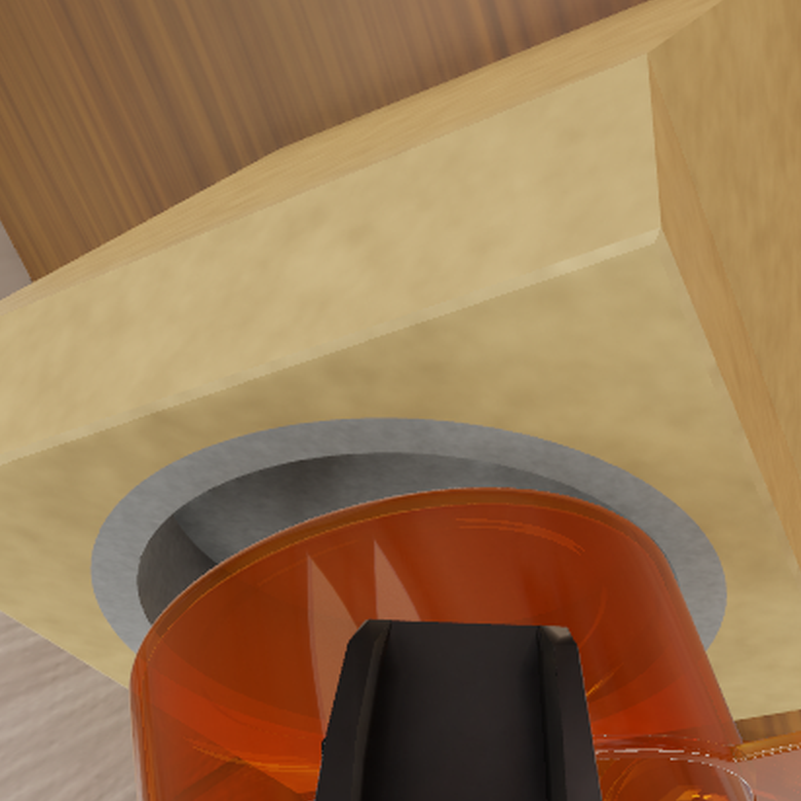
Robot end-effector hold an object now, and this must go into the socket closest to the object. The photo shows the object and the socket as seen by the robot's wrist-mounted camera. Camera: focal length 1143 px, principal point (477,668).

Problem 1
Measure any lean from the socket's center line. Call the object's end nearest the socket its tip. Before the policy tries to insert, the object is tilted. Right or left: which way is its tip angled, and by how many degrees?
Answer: Left, 15 degrees
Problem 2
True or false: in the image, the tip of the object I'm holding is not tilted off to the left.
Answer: False
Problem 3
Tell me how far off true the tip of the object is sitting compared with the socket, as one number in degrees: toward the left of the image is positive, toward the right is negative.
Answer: 15°
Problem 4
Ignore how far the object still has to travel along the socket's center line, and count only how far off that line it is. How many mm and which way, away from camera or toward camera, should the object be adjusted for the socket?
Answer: 12 mm away from the camera.
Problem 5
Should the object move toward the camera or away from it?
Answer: away
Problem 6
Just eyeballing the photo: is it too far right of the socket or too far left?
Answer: It's too far left.
